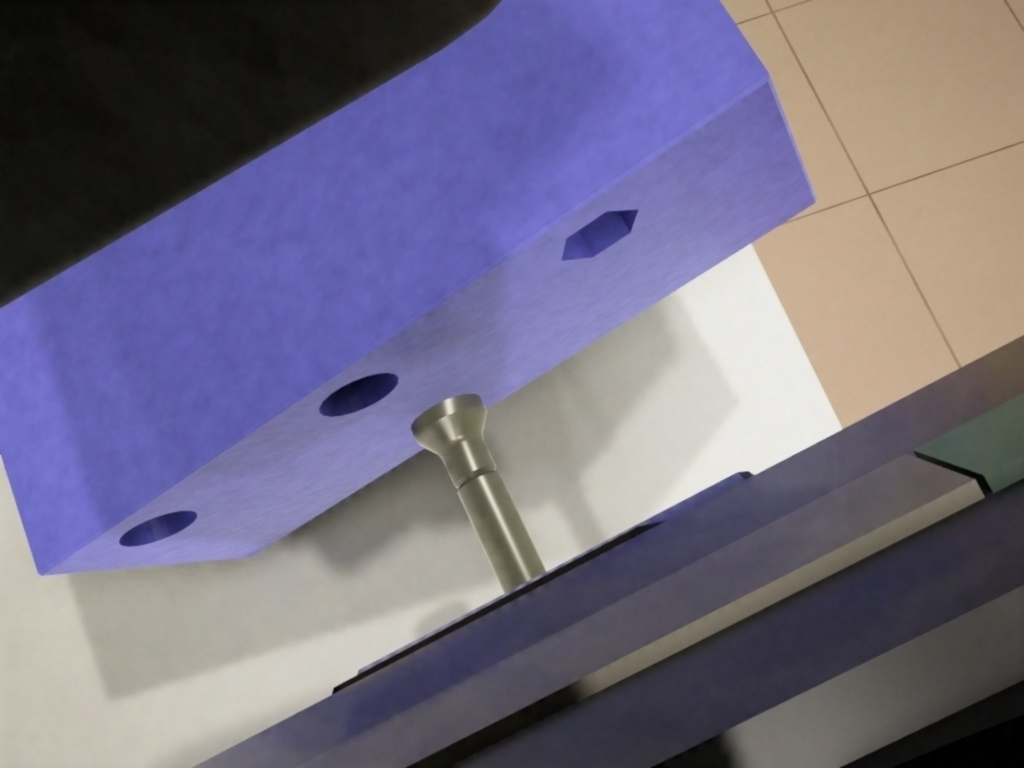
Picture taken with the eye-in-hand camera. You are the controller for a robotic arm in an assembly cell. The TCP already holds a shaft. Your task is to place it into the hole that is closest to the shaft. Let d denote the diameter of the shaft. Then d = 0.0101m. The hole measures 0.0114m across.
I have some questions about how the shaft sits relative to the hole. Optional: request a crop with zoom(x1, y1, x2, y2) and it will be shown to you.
zoom(190, 240, 650, 700)
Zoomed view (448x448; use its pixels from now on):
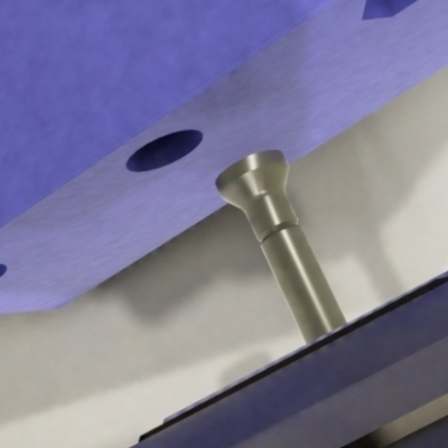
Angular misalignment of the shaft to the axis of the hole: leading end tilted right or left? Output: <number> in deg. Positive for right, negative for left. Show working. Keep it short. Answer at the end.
Leading end at (247, 165)
20 mm back along its center line: (309, 297)
If it were straight, that would be at (311, 298)
The difference has a component of 1.1 px left
At about 7.7 px/mm, that's 1.1 / 7.7 = 0.1 mm
Its rear end leans asin(0.1 / 20) = 0° that way
Final answer: 0
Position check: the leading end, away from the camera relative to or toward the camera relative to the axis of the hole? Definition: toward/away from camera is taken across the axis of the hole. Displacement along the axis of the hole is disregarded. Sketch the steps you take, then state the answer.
Leading end at (247, 165), hole at (164, 151)
Gap along the axis ≈ 7.2 mm
Pushed straight in, it lands at (226, 121)
Its miss has a component of 1.7 px toward the camera
Scale that way ≈ 2.5 px/mm
Offset = 1.7 / 2.5 = 0.7 mm
Final answer: Toward
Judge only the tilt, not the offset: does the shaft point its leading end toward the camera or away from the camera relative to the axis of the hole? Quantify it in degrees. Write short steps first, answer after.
If it were straight, the shaft would be seen about 73° from end-on
It's seen about 71° from end-on
Its rear end leans 73 - 71 = 2° toward the camera, so its leading end points away from the camera
Final answer: Away, 2°
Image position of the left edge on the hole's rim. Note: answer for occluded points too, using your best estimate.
(126, 168)
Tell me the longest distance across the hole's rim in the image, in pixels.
83 px
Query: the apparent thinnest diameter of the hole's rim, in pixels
28 px
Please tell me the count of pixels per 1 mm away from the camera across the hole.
2.5
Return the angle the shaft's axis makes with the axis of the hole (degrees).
2°
